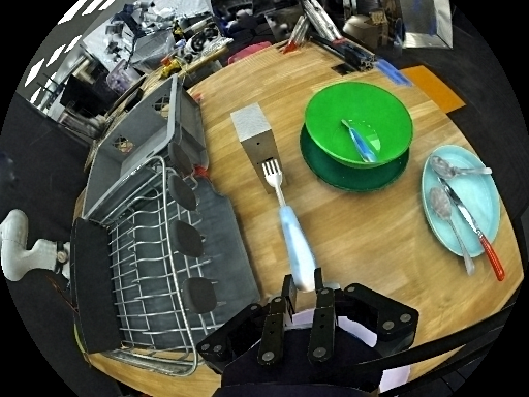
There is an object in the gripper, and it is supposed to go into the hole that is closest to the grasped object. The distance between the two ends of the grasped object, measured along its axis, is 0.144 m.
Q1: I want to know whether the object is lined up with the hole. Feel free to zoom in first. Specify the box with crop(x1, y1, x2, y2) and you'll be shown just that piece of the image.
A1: crop(220, 120, 330, 230)
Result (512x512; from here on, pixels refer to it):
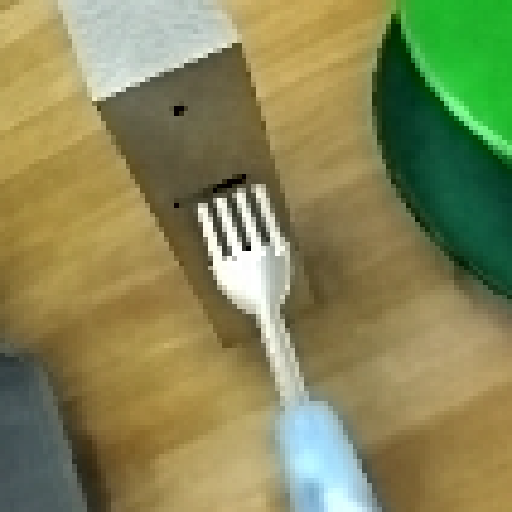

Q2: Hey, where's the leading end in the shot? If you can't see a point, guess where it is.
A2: (229, 194)

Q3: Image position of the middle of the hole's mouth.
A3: (211, 190)

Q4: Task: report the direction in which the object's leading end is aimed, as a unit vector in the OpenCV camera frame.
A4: [-0.26, -0.90, 0.34]

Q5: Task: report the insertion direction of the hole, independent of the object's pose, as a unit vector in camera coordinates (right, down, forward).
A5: [-0.31, -0.85, 0.43]

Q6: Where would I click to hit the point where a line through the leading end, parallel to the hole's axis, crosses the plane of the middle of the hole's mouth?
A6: (217, 168)

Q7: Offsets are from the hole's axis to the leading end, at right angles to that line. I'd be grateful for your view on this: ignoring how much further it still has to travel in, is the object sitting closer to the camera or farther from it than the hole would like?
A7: closer

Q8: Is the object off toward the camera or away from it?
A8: toward

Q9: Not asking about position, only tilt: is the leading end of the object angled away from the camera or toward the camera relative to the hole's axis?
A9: toward

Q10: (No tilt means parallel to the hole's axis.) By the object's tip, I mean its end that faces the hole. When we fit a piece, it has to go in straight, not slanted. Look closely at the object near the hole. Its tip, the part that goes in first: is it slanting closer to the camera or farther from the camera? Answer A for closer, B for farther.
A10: A
